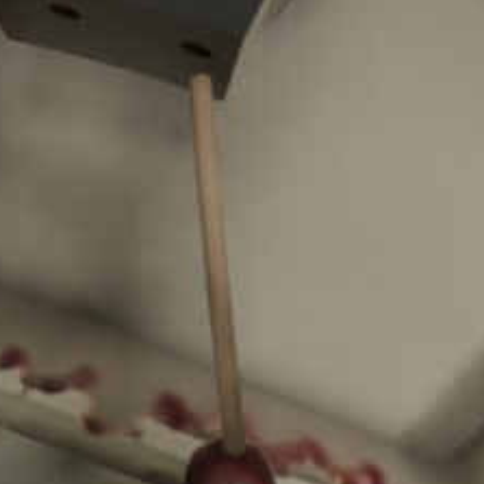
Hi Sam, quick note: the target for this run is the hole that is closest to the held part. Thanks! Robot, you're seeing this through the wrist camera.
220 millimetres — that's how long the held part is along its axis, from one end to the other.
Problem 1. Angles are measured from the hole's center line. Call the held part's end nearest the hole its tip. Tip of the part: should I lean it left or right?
Right.
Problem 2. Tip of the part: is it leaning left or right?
Left.
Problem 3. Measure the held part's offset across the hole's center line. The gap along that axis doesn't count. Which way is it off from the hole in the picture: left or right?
Right
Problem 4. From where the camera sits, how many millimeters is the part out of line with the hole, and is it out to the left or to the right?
2.6 mm, to the right
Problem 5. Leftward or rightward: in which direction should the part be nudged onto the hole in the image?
Leftward
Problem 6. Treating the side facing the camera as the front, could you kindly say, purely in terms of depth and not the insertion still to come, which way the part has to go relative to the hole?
Toward the front
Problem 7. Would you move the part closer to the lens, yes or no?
Yes
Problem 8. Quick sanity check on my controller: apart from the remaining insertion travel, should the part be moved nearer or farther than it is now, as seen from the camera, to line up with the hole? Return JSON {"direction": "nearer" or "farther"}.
{"direction": "nearer"}
